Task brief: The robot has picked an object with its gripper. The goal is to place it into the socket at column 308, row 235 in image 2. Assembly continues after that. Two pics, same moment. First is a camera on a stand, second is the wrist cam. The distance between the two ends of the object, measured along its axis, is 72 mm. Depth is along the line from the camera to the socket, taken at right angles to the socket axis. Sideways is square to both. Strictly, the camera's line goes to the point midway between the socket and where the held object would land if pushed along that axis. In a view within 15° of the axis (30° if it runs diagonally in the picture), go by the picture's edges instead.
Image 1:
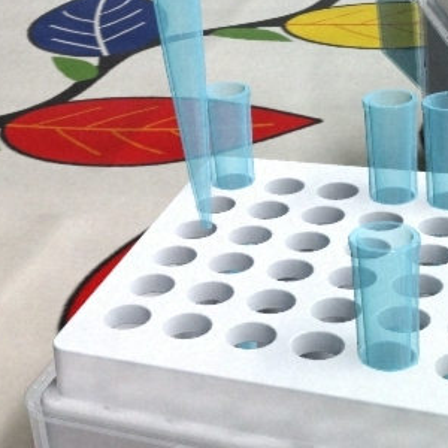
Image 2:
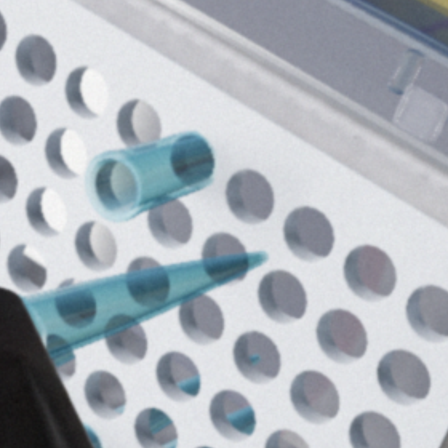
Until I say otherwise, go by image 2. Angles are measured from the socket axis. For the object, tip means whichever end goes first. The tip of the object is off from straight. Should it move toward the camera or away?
toward
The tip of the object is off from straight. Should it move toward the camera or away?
toward
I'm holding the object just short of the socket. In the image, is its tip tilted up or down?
Down
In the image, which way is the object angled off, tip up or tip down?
Tip down
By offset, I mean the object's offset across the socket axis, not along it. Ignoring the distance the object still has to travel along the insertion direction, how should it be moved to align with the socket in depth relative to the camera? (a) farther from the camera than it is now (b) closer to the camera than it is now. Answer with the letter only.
a
